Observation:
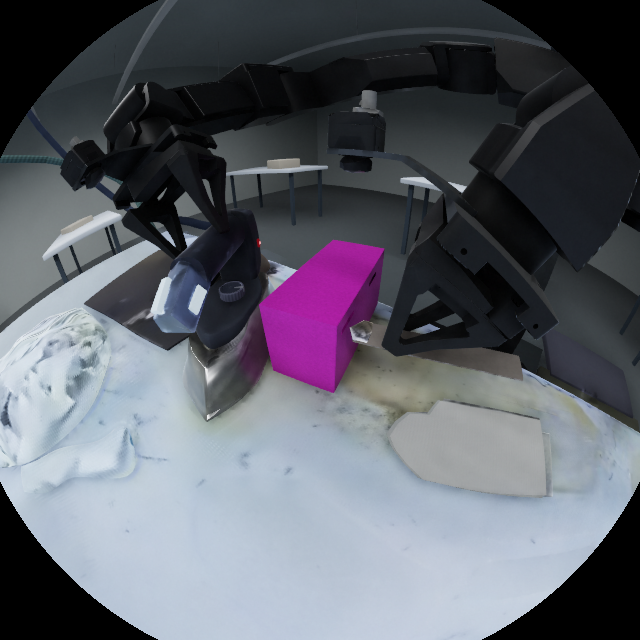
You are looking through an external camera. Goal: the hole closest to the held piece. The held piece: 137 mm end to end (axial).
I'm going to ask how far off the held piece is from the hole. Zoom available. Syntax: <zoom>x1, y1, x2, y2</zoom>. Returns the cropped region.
<zoom>320, 250, 480, 410</zoom>
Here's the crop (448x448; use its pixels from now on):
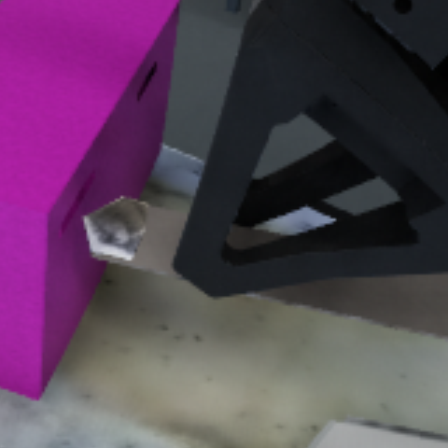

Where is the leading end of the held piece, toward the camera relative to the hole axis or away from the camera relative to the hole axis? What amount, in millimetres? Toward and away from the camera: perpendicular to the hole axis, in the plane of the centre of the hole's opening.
Hard to tell from this view: somewhere between 0 mm and 14 mm away. A closer look or another angle would help.

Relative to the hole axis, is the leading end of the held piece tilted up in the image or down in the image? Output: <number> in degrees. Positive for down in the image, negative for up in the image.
2.4

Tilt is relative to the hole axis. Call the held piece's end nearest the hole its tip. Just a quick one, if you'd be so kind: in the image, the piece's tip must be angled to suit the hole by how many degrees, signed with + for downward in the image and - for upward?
-2.4°
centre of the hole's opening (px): (78, 200)
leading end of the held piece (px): (83, 219)
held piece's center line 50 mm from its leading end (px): (263, 261)
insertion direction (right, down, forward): [-0.91, -0.25, 0.34]
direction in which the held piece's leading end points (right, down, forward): [-0.90, -0.21, 0.38]
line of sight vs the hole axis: 76.7°
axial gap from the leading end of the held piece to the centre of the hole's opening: 2 mm
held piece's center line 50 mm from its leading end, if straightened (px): (260, 269)
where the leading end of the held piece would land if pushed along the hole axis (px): (76, 218)
